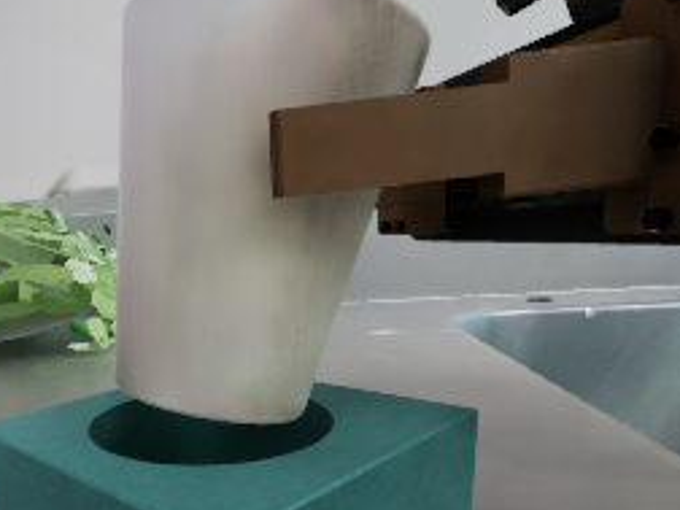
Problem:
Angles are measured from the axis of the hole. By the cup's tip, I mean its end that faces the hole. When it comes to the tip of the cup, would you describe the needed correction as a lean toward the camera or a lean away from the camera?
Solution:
Away
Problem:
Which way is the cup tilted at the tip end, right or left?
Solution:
Left
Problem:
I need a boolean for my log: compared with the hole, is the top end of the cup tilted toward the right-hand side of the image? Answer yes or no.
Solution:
yes
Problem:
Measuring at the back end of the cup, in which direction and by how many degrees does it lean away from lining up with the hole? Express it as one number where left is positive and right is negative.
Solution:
-13°
